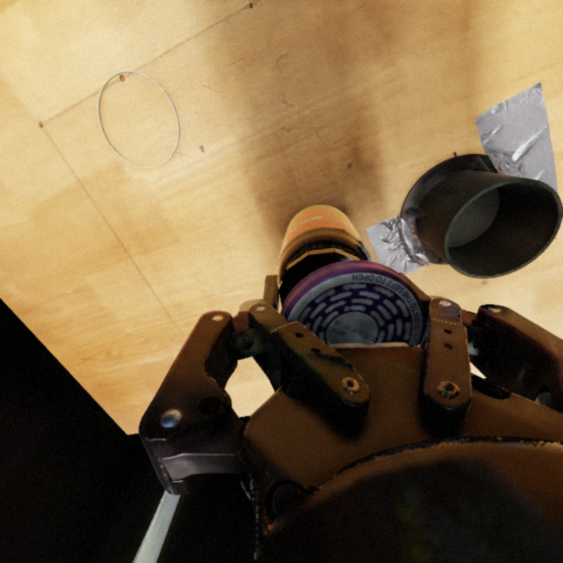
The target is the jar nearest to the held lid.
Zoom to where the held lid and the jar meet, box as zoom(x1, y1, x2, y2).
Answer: zoom(210, 210, 430, 430)
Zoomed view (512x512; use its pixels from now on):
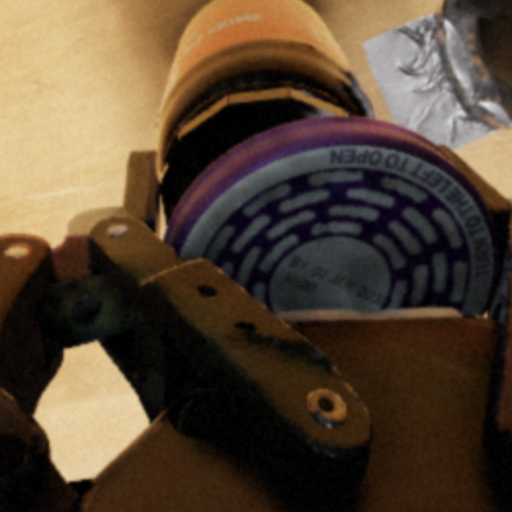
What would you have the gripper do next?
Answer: Tilt the held lid's back end 6.8° to the left, pivoting on its leading end. Move the held lid 9 mm to the left and 5 mm away from the viewer. Then push it straight on.
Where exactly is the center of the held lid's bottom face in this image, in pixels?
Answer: (320, 266)
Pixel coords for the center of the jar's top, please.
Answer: (269, 200)
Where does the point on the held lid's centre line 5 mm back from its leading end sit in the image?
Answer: (326, 280)
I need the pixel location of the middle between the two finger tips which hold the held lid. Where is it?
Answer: (277, 168)
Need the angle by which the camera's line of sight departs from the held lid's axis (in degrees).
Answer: 36.8
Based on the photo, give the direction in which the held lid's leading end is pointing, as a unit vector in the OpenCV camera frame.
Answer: [-0.01, -0.41, 0.91]
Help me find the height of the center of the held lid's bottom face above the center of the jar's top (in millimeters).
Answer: 39
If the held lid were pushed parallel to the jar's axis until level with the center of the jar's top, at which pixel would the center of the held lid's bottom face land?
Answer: (301, 179)
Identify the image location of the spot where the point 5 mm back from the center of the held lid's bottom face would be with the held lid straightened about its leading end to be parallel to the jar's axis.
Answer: (323, 281)
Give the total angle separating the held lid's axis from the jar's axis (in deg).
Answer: 6.8
